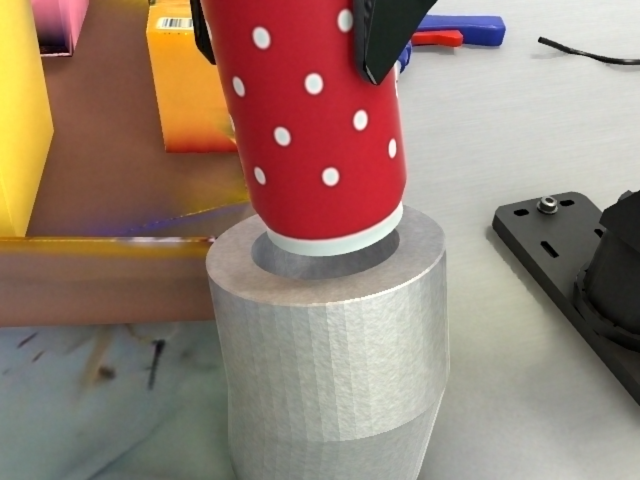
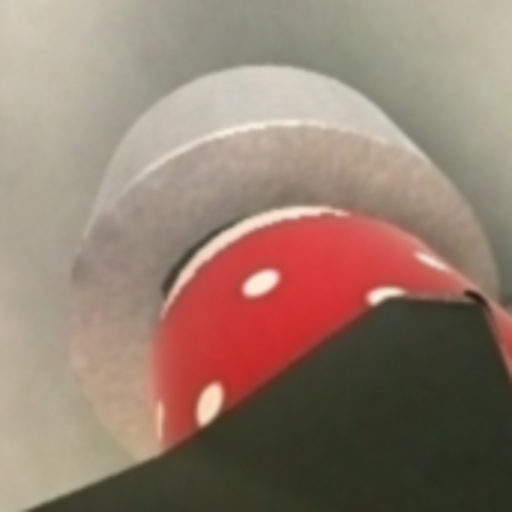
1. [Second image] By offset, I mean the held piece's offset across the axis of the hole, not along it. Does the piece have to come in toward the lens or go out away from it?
out
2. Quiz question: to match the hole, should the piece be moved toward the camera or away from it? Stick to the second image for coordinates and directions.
Away from it
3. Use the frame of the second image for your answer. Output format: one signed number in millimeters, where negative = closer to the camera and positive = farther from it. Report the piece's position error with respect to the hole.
-8.6
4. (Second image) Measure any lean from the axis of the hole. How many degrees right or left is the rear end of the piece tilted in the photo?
8° right.
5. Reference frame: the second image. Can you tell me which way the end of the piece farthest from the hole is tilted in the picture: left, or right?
Right
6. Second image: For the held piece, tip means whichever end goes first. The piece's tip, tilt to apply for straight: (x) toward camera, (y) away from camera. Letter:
x
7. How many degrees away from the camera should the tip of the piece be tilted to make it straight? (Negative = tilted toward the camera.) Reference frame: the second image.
-2°
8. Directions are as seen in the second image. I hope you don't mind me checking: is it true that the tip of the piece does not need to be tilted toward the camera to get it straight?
No
